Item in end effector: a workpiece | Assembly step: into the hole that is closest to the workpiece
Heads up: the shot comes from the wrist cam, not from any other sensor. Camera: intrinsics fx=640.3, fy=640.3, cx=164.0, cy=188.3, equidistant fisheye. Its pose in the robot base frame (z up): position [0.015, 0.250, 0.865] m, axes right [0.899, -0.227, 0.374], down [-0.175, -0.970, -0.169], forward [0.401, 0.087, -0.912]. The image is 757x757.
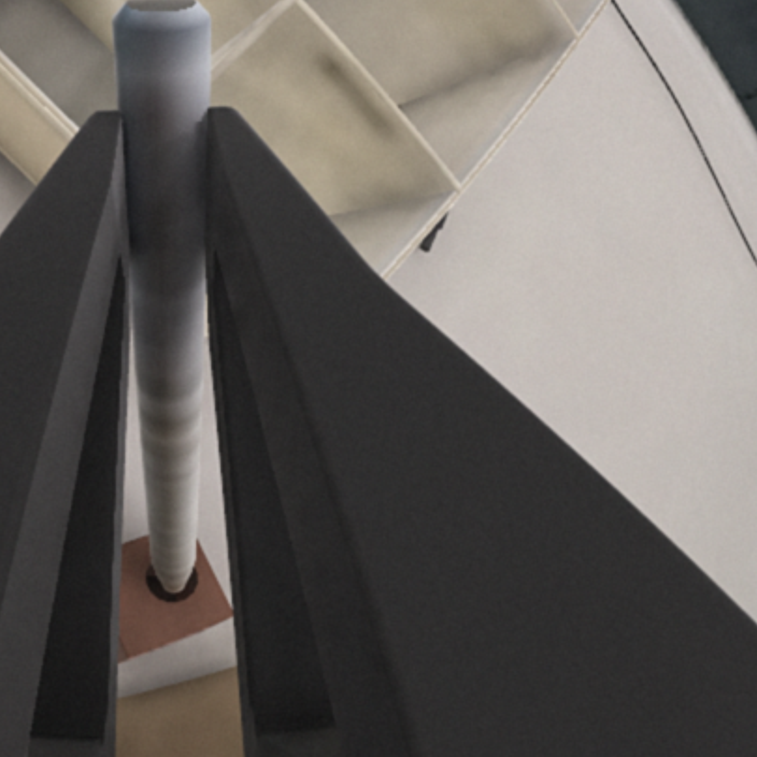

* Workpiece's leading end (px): x=173, y=583
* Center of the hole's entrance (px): x=172, y=577
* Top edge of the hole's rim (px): x=171, y=553
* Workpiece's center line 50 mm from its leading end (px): x=171, y=482
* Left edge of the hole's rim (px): x=145, y=576
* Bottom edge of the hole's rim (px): x=172, y=602
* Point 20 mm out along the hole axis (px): x=188, y=560
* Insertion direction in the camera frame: [-0.17, 0.71, 0.68]
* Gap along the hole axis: 2 mm
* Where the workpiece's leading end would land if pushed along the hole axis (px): x=172, y=585
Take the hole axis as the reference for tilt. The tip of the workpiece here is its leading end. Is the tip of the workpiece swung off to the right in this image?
Yes.
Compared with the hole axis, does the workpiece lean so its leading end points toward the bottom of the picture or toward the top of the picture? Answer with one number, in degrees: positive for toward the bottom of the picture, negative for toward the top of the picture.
11
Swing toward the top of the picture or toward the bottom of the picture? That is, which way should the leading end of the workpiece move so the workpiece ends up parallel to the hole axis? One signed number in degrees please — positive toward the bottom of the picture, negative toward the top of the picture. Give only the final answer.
-11
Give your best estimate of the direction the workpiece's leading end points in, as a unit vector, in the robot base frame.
[0.09, -0.77, -0.63]
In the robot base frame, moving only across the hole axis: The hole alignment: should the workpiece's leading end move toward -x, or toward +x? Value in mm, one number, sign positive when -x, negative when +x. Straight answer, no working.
-1
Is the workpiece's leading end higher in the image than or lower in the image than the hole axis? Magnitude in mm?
Lower, 2 mm
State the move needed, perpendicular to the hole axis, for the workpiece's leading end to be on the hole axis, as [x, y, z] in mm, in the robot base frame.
[0.6, 1.4, -1.0]
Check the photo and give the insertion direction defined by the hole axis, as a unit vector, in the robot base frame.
[0.00, -0.59, -0.81]
